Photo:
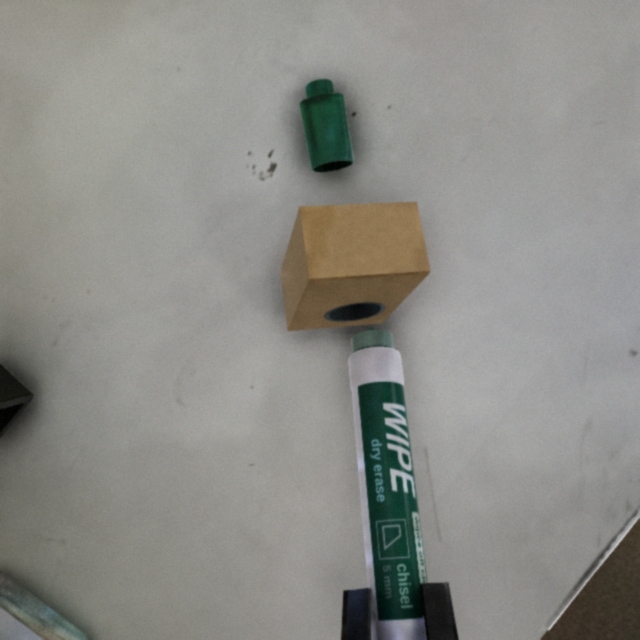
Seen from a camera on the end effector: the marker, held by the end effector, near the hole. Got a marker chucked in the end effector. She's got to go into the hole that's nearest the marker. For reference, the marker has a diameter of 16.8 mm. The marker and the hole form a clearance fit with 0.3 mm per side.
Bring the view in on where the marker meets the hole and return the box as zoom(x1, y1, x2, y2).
zoom(200, 220, 480, 500)
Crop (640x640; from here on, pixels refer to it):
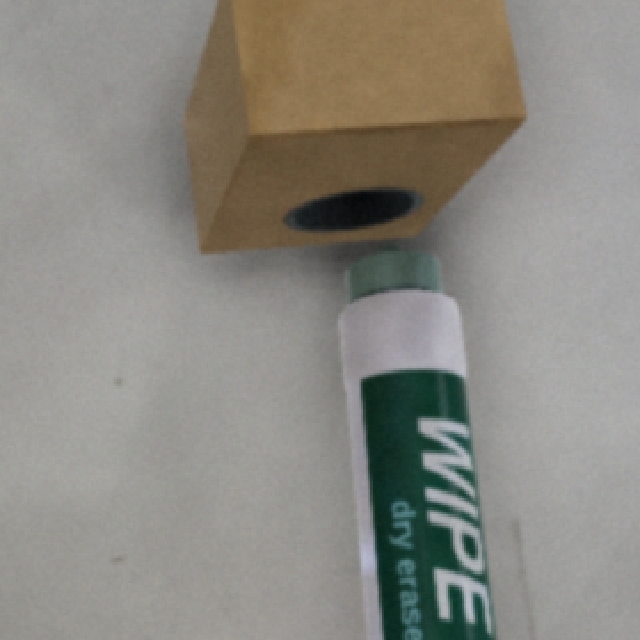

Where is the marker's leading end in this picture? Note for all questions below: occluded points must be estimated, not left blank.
(390, 244)

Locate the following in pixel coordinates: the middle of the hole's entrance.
(353, 211)

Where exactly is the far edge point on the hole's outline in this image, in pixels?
(357, 227)

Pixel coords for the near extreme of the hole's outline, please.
(350, 194)

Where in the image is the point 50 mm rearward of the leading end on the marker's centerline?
(427, 603)

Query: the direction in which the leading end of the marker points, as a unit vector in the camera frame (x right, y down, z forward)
[-0.06, -0.91, 0.42]

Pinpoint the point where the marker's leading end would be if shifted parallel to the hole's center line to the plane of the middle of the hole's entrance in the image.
(384, 213)

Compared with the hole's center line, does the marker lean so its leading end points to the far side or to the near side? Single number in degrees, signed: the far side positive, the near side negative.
9

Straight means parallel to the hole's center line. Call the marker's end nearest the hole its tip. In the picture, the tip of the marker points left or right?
right

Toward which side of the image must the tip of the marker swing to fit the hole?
Left

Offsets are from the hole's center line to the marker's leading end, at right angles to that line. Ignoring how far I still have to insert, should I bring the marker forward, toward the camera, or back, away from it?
I should bring it forward.
